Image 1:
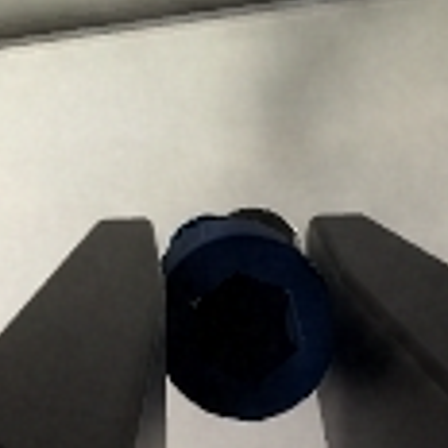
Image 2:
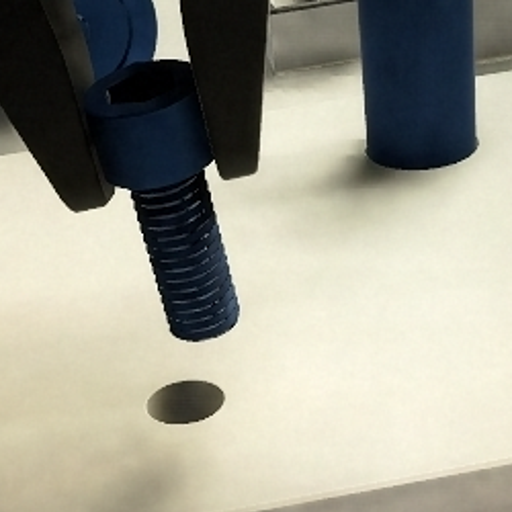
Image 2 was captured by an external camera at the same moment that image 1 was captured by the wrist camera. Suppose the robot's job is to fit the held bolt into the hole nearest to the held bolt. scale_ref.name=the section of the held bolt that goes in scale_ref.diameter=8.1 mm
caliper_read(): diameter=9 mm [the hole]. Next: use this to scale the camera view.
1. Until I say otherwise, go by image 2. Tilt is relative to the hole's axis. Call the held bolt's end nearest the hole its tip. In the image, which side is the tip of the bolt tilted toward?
Right
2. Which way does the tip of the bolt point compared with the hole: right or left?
Right
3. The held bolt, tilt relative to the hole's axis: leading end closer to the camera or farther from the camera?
Farther
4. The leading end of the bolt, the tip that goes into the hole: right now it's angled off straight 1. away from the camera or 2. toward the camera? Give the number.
1
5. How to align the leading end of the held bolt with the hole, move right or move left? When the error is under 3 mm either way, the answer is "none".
Left
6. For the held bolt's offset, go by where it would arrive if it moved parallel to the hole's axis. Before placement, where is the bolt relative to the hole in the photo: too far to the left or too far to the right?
It's too far to the right.
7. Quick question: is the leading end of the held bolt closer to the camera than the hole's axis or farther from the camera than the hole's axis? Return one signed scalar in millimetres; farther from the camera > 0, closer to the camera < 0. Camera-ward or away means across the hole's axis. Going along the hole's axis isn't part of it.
-2.3
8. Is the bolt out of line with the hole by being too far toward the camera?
Yes
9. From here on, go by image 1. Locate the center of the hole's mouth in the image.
(254, 255)
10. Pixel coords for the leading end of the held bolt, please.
(211, 260)
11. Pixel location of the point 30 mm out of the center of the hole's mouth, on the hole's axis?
(259, 344)
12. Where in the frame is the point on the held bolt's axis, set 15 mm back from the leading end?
(227, 291)
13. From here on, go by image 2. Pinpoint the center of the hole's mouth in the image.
(185, 401)
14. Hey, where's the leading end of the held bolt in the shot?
(205, 322)
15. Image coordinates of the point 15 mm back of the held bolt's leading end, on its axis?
(173, 205)
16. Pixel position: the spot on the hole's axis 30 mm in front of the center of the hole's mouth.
(146, 162)
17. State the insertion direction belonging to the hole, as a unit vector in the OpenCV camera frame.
[0.11, 0.81, 0.57]
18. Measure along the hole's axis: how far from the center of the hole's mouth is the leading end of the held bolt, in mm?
11.3 mm
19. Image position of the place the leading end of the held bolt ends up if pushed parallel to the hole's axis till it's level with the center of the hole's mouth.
(218, 407)
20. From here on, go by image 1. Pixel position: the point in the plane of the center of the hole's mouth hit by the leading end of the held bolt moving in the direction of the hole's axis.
(213, 233)
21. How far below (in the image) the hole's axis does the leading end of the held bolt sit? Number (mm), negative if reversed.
-1.9
